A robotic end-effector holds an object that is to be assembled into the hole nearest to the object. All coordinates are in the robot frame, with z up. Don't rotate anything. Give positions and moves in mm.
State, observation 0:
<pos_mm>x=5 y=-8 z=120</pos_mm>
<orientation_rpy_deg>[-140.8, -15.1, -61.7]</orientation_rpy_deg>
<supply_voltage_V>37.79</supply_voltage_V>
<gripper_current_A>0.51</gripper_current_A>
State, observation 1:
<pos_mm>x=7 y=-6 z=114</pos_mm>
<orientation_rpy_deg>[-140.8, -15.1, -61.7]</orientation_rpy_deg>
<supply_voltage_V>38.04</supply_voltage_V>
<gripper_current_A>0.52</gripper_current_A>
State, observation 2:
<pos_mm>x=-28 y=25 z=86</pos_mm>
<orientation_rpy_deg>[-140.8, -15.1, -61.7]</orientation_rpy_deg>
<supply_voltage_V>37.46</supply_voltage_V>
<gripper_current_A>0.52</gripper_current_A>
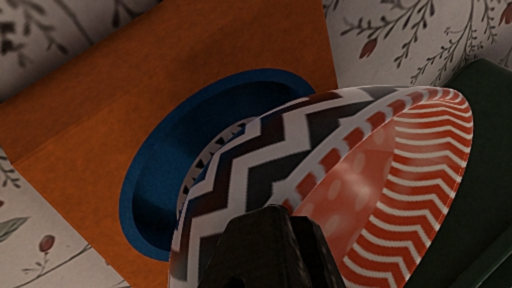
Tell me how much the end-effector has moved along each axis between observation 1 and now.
x=-35 y=31 z=-28
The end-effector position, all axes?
x=-28 y=25 z=86
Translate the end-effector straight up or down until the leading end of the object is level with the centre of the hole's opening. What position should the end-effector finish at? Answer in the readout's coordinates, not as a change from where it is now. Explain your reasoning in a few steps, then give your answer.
Now at x=-28 y=25 z=86
Move by x=0 y=0 z=-7
x: -28 + 0 = -28
y: 25 + 0 = 25
z: 86 - 7 = 79
Answer: x=-28 y=25 z=79
